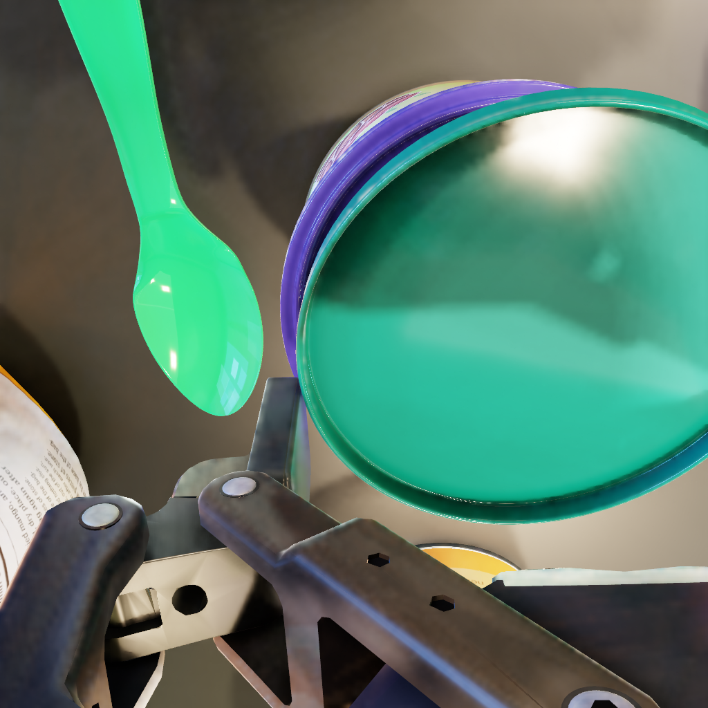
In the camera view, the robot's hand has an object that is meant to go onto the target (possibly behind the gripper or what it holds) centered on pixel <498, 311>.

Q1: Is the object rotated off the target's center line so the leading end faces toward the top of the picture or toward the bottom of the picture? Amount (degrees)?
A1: 10° up

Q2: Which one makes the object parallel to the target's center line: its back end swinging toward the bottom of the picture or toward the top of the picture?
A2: up

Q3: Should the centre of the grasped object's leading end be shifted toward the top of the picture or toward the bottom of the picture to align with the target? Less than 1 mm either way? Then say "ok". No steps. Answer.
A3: down

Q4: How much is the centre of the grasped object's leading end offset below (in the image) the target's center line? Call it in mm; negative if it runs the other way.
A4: -4

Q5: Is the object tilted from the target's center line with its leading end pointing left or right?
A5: right

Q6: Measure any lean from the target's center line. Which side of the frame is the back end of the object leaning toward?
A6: Left
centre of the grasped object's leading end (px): (541,327)
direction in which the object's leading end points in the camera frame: [-0.01, -0.58, 0.81]
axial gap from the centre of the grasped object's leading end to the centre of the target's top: 17 mm
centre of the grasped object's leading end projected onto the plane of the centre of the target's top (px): (519,293)
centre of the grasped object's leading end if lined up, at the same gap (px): (519,346)
